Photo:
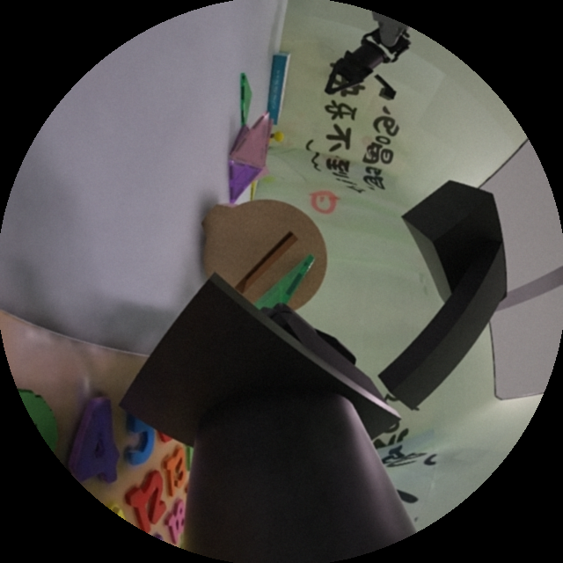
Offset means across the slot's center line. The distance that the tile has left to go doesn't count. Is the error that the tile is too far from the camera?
Yes
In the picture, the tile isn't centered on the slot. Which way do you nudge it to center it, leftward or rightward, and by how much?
Leftward, 16.4 mm
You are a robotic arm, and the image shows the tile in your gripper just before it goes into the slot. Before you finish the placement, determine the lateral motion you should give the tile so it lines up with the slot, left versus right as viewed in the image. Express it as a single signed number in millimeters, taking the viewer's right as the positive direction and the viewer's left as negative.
-16.4 mm
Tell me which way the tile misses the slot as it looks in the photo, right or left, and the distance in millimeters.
Right, 16.4 millimeters
